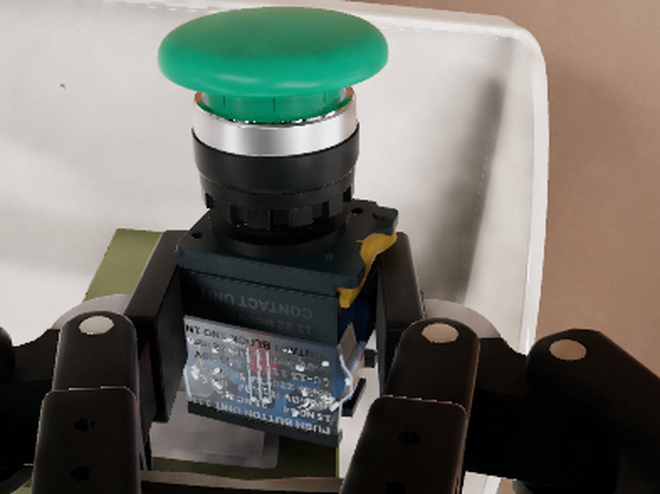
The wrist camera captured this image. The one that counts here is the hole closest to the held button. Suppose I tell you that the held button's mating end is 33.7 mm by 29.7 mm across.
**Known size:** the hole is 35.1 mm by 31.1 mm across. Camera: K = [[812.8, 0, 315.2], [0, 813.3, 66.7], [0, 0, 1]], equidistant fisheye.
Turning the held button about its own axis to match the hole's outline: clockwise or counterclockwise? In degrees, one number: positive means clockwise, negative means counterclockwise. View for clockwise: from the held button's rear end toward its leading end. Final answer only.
-17
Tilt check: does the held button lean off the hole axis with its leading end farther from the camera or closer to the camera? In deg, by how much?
Closer, 1°
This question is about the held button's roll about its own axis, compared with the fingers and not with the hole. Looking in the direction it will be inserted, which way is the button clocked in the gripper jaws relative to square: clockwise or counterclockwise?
Clockwise
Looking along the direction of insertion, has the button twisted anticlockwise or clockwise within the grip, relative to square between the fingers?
clockwise
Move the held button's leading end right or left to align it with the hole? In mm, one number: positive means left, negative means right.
+21.4
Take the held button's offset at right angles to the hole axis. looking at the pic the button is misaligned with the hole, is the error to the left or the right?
to the right
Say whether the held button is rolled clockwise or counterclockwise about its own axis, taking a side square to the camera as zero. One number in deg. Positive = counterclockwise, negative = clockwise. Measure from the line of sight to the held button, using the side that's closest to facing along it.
-22
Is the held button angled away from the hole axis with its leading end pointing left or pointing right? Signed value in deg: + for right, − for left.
+5
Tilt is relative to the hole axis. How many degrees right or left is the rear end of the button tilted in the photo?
5° left.
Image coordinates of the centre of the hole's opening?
[186, 399]
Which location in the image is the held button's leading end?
[286, 388]
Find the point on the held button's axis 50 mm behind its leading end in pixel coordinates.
[277, 177]
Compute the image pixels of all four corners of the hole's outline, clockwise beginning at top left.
[122, 346], [272, 362], [261, 458], [89, 437]
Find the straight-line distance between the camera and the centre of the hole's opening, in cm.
18.1 cm
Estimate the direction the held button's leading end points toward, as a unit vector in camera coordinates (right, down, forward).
[0.02, 0.95, 0.30]
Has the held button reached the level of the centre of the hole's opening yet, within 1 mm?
No
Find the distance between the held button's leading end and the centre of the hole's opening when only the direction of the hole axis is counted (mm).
5.4 mm
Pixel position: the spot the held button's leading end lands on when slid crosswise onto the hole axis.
[185, 381]
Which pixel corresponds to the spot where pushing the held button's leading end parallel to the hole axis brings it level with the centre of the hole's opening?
[285, 406]
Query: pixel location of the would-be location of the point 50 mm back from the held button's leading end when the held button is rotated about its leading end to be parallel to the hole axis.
[301, 180]
